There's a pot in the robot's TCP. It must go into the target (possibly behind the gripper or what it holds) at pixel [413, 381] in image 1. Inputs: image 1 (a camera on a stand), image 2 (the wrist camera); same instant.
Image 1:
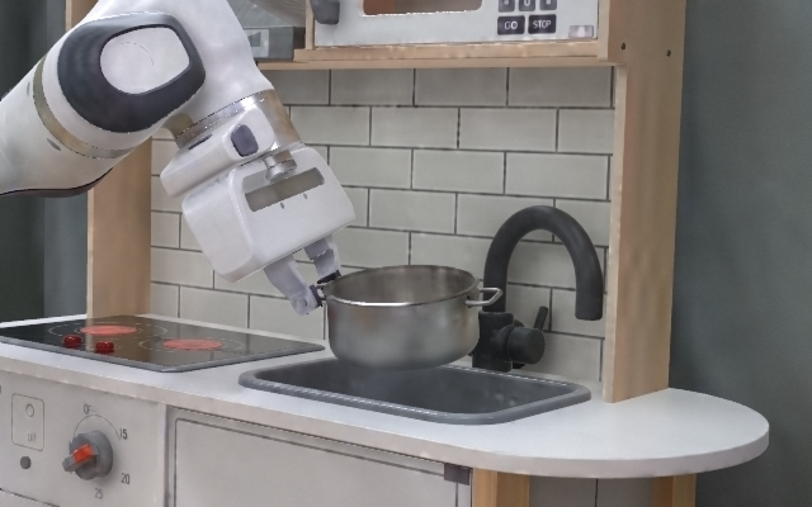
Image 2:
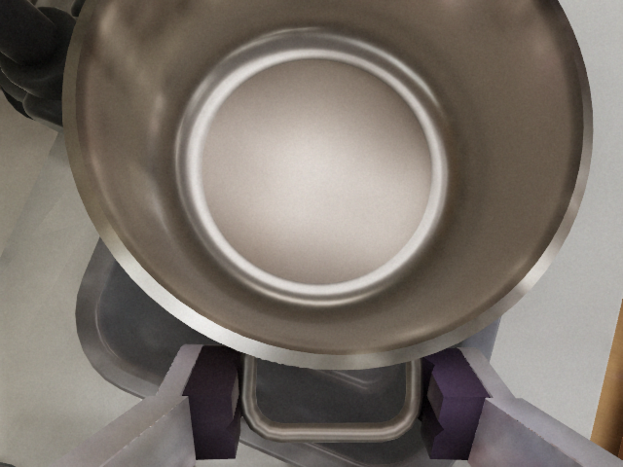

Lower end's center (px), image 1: (405, 352)
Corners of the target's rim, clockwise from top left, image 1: (238, 375), (367, 353), (590, 387), (473, 417)
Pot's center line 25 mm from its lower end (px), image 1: (403, 321)
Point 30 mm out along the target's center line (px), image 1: (415, 343)
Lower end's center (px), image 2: (319, 168)
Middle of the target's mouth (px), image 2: (320, 170)
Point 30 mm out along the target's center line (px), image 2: (315, 142)
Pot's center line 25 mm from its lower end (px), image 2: (327, 143)
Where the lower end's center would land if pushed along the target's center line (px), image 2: (322, 185)
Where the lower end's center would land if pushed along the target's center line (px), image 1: (404, 381)

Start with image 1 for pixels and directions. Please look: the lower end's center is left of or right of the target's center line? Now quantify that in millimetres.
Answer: 7.4 mm left

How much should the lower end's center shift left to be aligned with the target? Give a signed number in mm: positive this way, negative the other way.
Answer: -7.4

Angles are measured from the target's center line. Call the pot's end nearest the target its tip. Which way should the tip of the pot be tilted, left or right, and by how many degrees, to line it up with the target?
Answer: Left, 5 degrees

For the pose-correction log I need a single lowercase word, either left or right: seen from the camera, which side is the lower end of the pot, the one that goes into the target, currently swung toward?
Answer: right

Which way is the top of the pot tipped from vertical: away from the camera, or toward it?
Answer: toward

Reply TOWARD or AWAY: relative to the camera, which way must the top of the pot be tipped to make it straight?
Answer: AWAY

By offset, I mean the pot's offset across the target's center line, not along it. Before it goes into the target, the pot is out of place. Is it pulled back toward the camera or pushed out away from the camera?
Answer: Pushed out

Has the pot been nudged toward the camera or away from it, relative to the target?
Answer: Away from it

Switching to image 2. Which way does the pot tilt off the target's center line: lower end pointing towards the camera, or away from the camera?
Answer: Away

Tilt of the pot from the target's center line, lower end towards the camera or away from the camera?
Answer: Away

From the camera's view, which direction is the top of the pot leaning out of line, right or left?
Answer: Right

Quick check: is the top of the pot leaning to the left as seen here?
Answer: No.
